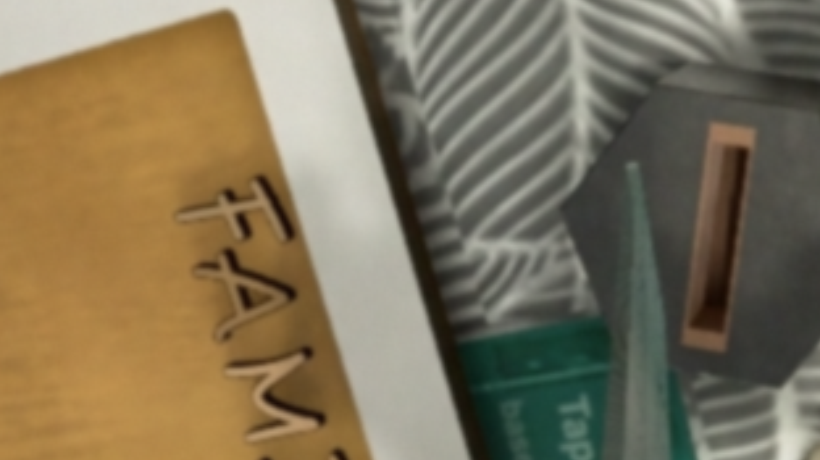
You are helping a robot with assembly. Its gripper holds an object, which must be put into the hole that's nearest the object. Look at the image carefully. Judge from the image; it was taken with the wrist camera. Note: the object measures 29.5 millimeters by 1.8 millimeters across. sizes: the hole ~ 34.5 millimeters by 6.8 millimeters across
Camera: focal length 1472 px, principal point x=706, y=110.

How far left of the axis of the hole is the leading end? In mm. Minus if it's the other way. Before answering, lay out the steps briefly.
Leading end at x=645, y=242, hole at x=718, y=238
Gap along the axis ≈ 4.7 mm
Pushed straight in, it lands at x=651, y=236
Its miss has a component of 66.2 px left
Scale that way ≈ 5.49 px/mm
Offset = 66.2 / 5.49 = 12.1 mm
Answer: 12.1
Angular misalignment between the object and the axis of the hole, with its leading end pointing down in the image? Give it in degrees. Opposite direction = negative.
1
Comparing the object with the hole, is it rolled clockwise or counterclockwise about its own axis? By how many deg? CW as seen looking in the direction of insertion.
17 deg counterclockwise
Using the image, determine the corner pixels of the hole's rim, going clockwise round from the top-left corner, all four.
x=711, y=141, x=749, y=147, x=723, y=334, x=687, y=327
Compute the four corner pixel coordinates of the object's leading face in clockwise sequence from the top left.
x=627, y=164, x=637, y=163, x=664, y=319, x=654, y=321
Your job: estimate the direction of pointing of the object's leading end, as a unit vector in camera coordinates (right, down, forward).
[-0.04, -0.13, 0.99]
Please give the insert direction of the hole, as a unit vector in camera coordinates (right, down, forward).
[0.19, -0.15, 0.97]
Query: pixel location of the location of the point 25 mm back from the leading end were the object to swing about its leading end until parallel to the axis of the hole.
x=609, y=280
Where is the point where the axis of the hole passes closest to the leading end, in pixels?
x=713, y=244
